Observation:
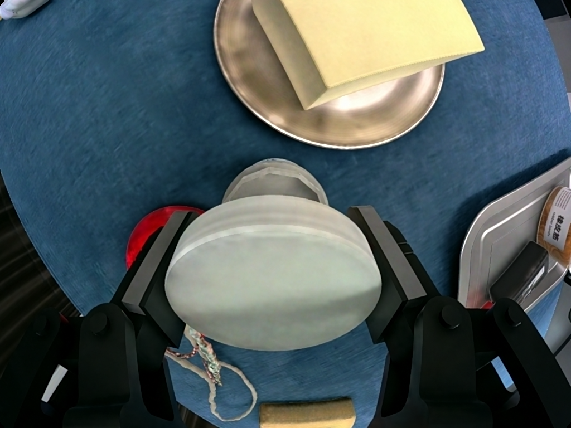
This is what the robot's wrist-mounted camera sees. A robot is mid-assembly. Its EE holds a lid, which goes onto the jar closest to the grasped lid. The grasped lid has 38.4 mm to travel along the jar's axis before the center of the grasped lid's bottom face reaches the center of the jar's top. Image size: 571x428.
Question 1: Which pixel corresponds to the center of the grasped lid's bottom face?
(273, 278)
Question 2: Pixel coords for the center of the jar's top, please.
(274, 225)
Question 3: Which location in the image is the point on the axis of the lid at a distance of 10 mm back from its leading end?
(273, 310)
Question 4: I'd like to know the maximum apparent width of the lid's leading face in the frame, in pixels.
194
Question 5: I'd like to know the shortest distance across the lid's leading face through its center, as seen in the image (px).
129
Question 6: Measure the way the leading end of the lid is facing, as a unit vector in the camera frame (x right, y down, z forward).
[-0.04, -0.60, 0.80]
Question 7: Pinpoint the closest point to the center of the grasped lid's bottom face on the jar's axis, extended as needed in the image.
(274, 277)
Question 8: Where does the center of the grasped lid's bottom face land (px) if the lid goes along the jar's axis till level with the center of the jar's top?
(274, 226)
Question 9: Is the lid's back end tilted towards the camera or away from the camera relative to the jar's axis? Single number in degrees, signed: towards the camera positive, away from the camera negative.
-19
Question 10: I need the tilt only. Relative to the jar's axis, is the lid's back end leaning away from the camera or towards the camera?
away
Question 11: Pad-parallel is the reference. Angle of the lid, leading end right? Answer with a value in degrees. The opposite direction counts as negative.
0
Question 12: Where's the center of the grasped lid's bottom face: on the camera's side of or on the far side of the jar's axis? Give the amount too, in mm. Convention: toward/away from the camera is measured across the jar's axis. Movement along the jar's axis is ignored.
0.3 mm to the far side
